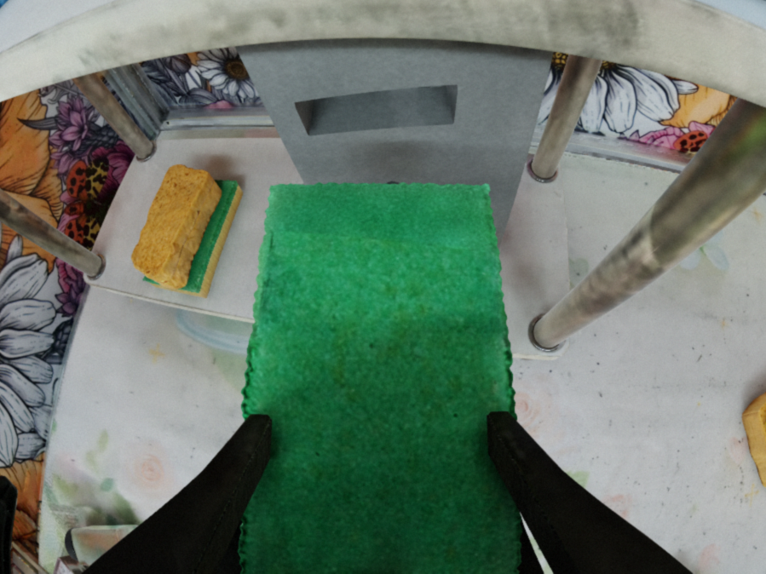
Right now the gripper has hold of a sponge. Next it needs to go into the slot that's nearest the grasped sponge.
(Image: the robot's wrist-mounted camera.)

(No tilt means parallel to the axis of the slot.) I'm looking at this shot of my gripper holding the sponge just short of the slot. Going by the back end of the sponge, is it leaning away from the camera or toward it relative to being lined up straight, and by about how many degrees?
Toward the camera, 2°
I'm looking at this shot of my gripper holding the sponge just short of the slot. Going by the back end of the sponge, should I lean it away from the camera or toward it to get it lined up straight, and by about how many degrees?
Away from the camera, 2°
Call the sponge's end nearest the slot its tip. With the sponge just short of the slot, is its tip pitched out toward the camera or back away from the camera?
Back away from the camera
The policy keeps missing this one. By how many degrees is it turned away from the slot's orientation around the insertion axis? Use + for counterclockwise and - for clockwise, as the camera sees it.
-7°
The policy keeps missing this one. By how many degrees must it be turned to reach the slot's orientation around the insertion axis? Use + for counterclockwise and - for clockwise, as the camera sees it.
7°
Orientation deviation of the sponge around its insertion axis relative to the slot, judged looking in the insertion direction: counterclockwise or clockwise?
clockwise
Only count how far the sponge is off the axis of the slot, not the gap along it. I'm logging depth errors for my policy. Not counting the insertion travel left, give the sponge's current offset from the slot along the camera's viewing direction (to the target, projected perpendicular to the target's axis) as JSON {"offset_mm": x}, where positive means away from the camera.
{"offset_mm": -18.4}
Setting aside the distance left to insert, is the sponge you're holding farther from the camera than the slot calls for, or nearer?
Nearer
